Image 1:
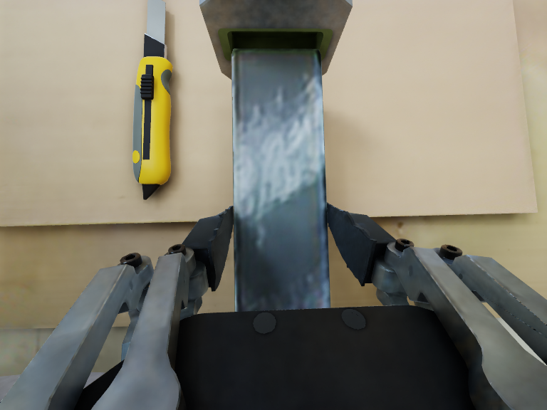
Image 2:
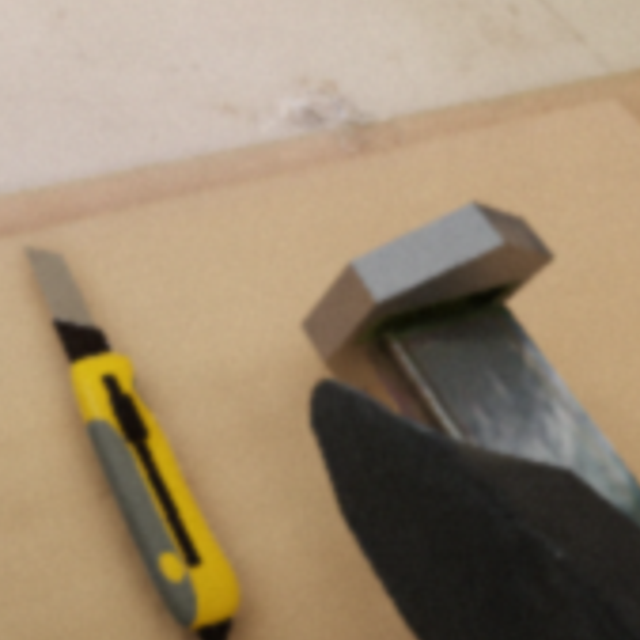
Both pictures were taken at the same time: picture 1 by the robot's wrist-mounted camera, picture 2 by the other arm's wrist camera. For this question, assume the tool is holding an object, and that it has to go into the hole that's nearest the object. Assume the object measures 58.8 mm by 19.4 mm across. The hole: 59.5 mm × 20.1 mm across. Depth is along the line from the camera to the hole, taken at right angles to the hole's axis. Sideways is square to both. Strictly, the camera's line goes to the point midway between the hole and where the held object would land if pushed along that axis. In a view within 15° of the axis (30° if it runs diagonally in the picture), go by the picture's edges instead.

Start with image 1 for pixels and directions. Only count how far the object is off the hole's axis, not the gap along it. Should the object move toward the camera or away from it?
toward
